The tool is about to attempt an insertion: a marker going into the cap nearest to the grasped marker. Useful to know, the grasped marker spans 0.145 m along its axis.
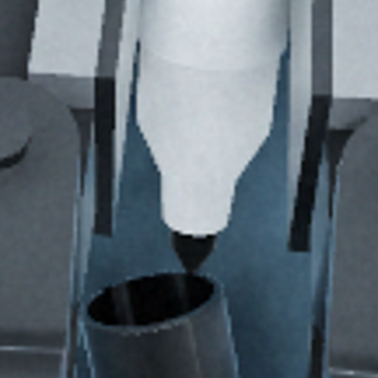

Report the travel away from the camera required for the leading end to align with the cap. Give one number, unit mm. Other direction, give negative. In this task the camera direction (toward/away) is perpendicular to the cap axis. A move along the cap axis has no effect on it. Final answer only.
2.8
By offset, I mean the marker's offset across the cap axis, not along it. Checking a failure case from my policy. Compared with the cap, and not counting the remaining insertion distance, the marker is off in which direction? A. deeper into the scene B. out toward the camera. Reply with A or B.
B
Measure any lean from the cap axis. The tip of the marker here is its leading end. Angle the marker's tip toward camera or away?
toward
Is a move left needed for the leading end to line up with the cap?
Yes
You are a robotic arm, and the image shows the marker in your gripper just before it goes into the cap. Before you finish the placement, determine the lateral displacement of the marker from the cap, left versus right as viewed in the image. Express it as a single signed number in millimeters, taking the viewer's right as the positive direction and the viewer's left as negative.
+4.6 mm
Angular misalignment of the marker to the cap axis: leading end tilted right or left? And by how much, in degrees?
Left, 13°
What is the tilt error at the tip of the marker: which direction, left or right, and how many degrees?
Left, 13°
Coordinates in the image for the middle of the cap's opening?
(150, 299)
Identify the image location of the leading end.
(191, 268)
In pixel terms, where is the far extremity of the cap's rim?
(147, 276)
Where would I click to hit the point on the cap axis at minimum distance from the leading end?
(144, 267)
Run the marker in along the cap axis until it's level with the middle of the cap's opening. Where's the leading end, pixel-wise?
(197, 300)
